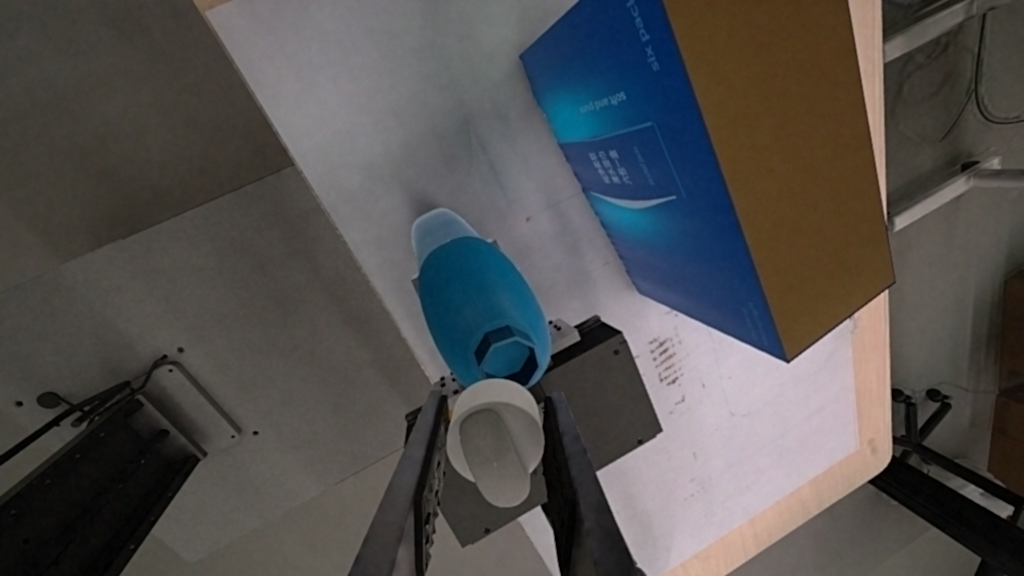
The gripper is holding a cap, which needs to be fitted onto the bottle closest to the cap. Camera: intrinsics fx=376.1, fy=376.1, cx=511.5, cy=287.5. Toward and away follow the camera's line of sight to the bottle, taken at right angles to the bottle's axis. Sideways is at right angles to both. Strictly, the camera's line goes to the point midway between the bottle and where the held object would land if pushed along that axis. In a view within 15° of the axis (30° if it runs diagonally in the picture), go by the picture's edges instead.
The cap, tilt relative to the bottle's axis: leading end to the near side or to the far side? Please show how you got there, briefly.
Leading end at (495, 417)
20 mm back along its center line: (495, 454)
If it were straight, that would be at (510, 454)
The difference has a component of 5.2 px to the near side
At about 2.47 px/mm, that's 5.2 / 2.47 = 2.1 mm
Its rear end leans asin(2.1 / 20) = 6° that way, so its leading end points to the far side
Answer: Far side

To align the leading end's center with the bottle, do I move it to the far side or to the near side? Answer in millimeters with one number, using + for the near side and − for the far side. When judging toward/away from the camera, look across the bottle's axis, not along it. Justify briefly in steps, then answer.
Leading end at (495, 417), bottle at (511, 366)
Gap along the axis ≈ 15.8 mm
Pushed straight on, it lands at (486, 393)
Its miss has a component of 13.4 px to the far side
Scale that way ≈ 2.1 px/mm
Offset = 13.4 / 2.1 = 6.4 mm
Answer: 6.4

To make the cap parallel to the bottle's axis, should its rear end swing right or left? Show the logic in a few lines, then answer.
Leading end at (495, 417)
20 mm back along its center line: (495, 454)
If it were straight, that would be at (510, 454)
The difference has a component of 13.3 px left
At about 3.2 px/mm, that's 13.3 / 3.2 = 4.2 mm
Its rear end leans asin(4.2 / 20) = 12° that way, so its leading end points right
Answer: Right

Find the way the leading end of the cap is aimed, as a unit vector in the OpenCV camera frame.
[-0.04, -0.27, 0.96]

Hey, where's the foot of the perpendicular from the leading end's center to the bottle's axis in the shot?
(523, 387)

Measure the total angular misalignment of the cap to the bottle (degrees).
13
